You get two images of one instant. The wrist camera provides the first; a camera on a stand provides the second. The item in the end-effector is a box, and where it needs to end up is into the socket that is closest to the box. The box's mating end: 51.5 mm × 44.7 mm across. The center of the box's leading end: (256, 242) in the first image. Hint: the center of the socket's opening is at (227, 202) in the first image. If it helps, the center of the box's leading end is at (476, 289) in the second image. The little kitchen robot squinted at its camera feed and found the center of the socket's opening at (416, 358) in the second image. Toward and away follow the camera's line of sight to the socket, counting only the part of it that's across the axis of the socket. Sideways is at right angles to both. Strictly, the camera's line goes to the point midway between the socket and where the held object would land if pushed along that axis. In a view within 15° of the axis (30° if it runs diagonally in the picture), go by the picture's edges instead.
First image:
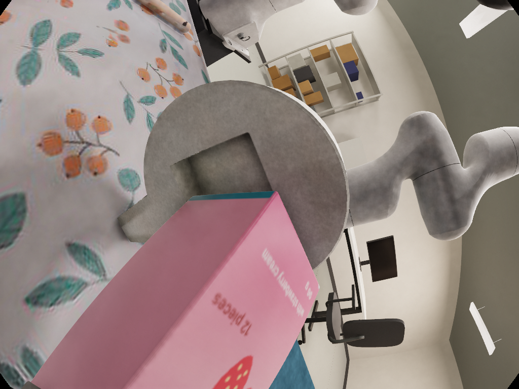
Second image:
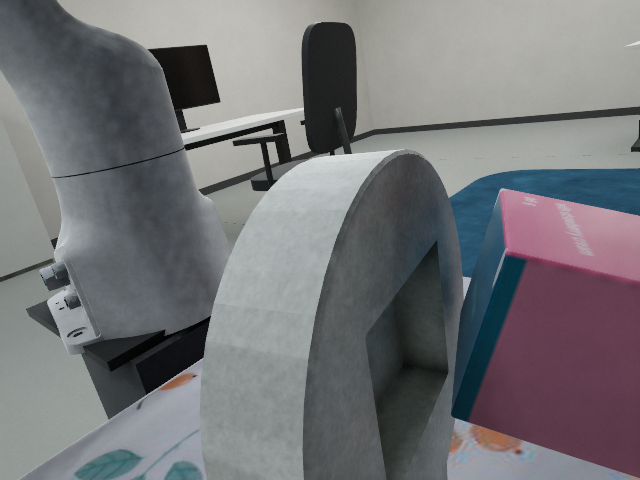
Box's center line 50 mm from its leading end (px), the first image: (181, 345)
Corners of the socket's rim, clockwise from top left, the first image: (169, 165), (248, 130), (292, 242), (213, 253)
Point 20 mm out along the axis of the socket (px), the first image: (206, 224)
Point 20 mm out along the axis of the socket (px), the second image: (497, 371)
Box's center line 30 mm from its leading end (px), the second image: (598, 321)
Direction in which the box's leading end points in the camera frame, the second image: [-0.94, -0.24, 0.25]
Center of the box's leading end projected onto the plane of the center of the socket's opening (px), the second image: (429, 285)
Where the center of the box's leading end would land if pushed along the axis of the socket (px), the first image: (265, 226)

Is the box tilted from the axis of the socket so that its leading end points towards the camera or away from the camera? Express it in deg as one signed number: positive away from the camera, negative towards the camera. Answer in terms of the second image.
-18

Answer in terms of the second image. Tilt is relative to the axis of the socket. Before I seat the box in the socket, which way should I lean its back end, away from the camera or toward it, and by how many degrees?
Toward the camera, by 18 degrees.

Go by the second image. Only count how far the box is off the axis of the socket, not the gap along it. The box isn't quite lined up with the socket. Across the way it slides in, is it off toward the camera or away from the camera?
away

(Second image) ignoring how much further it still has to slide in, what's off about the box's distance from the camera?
it's too far

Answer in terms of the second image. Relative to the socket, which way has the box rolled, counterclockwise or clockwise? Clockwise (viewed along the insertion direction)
Clockwise

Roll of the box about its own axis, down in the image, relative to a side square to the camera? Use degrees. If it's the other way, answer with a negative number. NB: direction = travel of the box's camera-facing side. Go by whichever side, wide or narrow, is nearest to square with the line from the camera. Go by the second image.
26

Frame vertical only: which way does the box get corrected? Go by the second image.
Toward the bottom

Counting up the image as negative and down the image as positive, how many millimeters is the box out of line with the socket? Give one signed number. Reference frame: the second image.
-19.9 mm

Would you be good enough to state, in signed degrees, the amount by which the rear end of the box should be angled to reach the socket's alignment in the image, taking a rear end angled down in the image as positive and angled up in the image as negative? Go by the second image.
-10°

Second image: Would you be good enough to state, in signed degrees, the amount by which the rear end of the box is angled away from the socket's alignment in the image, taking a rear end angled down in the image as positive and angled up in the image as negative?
+10°

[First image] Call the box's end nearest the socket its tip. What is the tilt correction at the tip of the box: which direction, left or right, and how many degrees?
Left, 2°
